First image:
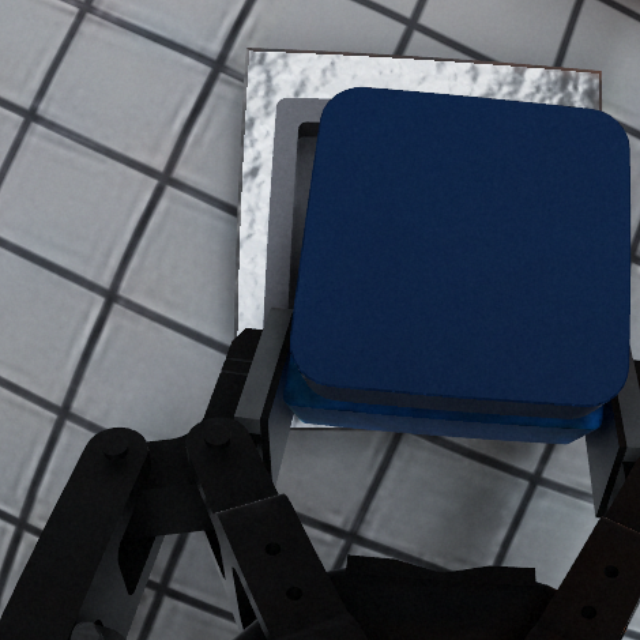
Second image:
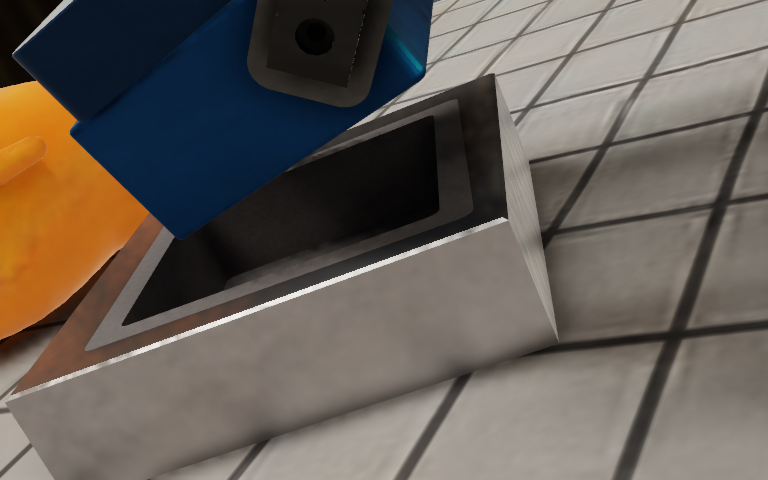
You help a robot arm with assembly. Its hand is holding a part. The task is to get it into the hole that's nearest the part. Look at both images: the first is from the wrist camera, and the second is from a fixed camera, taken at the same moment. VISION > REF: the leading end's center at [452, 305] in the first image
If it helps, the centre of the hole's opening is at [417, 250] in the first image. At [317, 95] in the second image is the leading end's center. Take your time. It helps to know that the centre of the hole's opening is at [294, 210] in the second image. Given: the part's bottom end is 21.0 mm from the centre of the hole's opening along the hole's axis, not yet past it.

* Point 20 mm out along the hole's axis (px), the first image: [430, 246]

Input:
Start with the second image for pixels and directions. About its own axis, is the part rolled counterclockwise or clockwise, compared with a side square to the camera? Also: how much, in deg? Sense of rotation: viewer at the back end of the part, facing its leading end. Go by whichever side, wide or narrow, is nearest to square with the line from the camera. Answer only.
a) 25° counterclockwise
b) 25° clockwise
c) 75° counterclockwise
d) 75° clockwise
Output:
b

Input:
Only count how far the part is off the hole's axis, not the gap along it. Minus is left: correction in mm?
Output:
-15.6 mm

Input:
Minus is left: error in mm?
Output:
15.6 mm

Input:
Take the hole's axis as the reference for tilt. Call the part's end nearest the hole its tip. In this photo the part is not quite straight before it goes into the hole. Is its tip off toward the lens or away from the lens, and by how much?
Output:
Away from the lens, 3°

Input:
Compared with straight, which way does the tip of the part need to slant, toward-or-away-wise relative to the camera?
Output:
Toward the camera
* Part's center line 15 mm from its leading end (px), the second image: [271, 44]
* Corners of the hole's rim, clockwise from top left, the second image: [192, 208], [444, 109], [437, 213], [108, 334]

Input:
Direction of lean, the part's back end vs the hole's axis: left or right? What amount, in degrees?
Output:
17° left
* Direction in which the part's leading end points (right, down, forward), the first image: [-0.06, 0.34, 0.94]
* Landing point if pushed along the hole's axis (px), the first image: [437, 305]
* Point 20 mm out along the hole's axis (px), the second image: [255, 131]
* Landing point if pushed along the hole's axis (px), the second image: [356, 179]
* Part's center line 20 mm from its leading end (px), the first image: [457, 282]

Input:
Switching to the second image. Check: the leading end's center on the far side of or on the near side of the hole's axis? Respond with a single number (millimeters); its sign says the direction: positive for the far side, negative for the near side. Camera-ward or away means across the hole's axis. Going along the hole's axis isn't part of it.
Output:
1.5

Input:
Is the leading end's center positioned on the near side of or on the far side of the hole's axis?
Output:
Far side
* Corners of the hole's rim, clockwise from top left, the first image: [293, 114], [541, 127], [539, 381], [286, 380]

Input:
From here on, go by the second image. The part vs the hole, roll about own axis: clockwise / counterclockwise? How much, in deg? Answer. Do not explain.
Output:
8° clockwise
